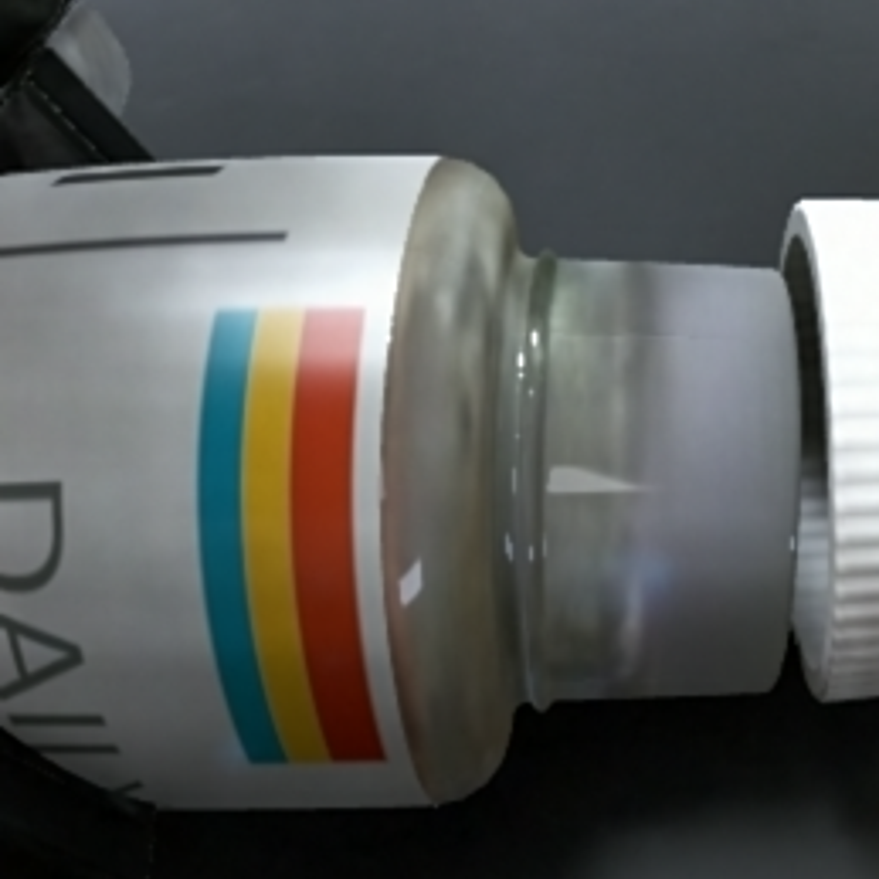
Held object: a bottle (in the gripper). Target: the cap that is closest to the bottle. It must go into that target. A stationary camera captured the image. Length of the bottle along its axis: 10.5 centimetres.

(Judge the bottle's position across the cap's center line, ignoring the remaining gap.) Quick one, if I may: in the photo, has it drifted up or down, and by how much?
Down, 2.1 mm

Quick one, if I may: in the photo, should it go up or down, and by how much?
Up, 2.1 mm

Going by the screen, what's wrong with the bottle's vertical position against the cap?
It's low

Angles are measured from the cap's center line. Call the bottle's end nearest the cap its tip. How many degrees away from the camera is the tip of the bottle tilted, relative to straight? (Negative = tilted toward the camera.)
5°

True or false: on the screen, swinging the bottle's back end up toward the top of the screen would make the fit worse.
True

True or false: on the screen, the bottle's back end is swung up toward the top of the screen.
True

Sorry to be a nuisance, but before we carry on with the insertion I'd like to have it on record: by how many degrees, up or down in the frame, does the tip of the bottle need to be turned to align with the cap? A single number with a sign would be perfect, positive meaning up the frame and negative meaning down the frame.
+4°
